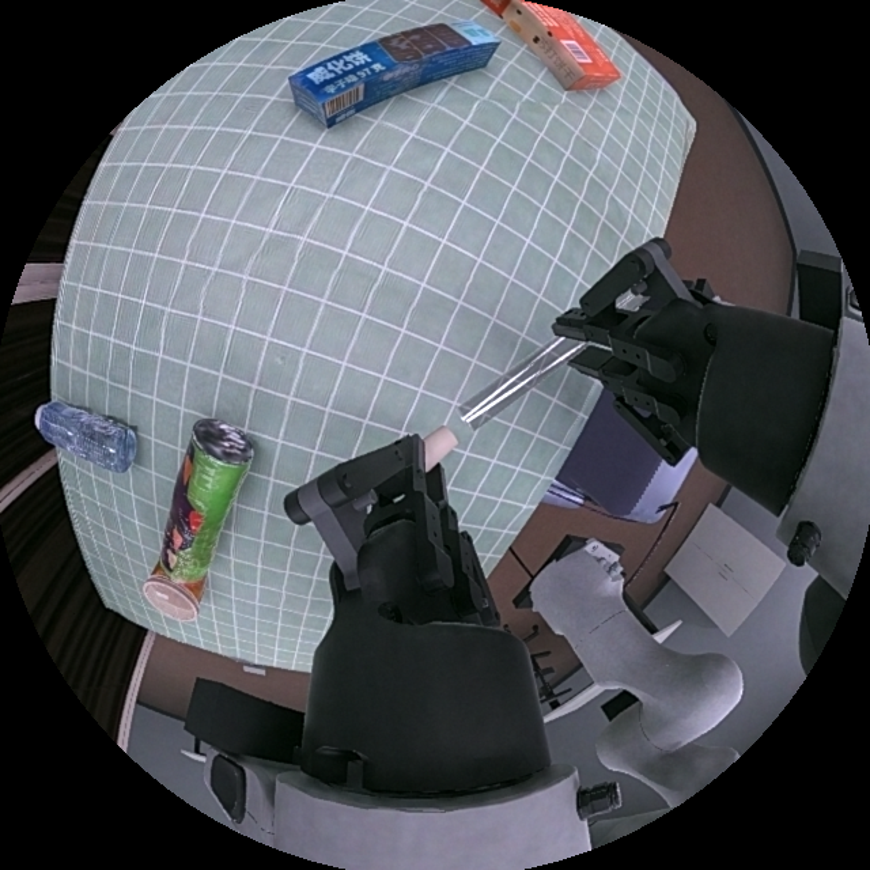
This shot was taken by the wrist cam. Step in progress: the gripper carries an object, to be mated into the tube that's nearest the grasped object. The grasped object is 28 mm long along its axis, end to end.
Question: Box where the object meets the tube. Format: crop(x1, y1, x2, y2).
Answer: crop(380, 370, 520, 510)
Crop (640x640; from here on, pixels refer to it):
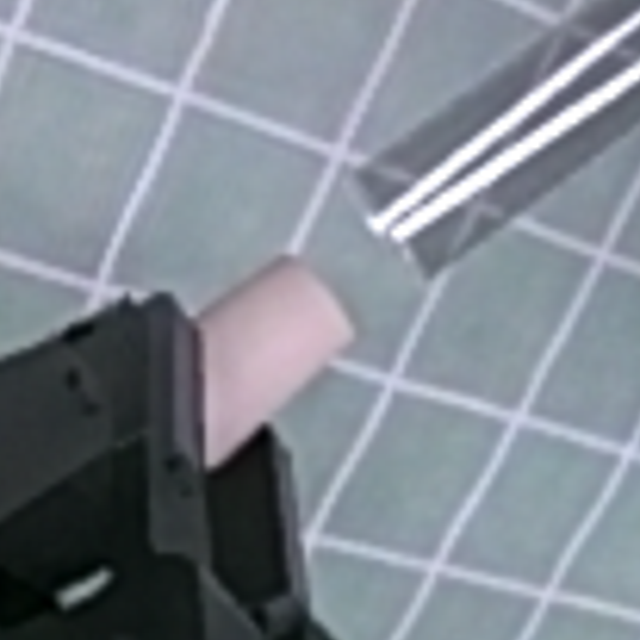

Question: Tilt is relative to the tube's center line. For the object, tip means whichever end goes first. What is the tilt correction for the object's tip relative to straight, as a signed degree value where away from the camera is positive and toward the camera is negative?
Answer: -6.8°

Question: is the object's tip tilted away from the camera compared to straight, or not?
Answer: yes

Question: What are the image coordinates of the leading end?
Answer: (322, 293)

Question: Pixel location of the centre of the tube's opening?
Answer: (381, 233)

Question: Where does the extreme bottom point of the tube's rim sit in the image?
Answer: (417, 283)

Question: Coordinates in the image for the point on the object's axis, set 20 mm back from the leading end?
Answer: (210, 382)

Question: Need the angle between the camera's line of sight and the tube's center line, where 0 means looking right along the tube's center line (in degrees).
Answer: 85.1°

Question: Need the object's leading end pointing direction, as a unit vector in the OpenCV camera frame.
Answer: [0.78, -0.62, 0.10]

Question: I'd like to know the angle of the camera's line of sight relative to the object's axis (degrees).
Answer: 81.7°

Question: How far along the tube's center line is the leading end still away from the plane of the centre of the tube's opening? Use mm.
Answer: 11.7 mm

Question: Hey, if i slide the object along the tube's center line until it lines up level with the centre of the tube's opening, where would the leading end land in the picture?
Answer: (389, 244)
